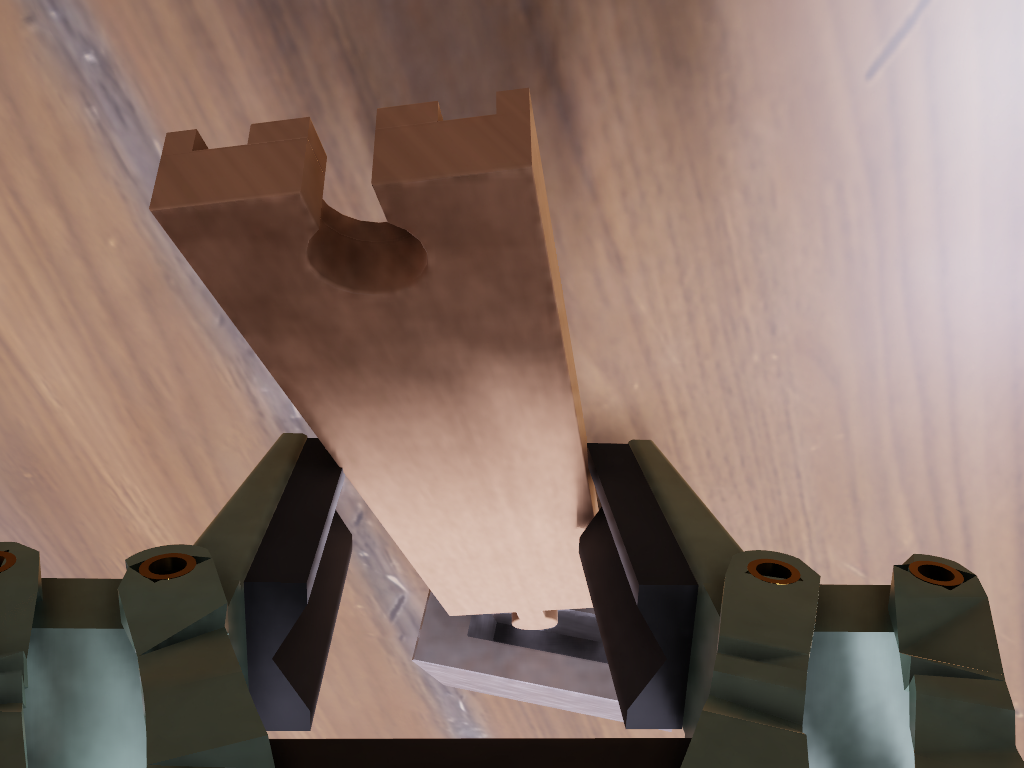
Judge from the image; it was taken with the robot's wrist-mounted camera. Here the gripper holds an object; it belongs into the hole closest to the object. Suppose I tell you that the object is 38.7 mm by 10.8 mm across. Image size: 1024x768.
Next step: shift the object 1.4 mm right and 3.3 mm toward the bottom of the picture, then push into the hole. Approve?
Not yet. Tilt the object's back end 3.3° toward the bottom of the picture, pivoting on its leading end. Turn it 13.4° clockwise, as seen from its back end. Then make that move, and guide it straight in.
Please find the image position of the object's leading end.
[536, 609]
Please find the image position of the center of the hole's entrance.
[544, 627]
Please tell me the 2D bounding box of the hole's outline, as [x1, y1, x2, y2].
[466, 592, 623, 665]
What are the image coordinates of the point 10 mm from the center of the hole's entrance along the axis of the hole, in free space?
[541, 619]
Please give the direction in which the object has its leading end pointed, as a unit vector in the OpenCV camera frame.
[0.14, 0.49, 0.86]
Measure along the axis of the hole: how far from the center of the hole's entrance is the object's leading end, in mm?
Unclear when looking along the axis: about 1 to 27 mm. A look from the side would settle it.
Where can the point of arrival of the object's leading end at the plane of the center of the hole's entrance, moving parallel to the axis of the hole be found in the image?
[539, 615]
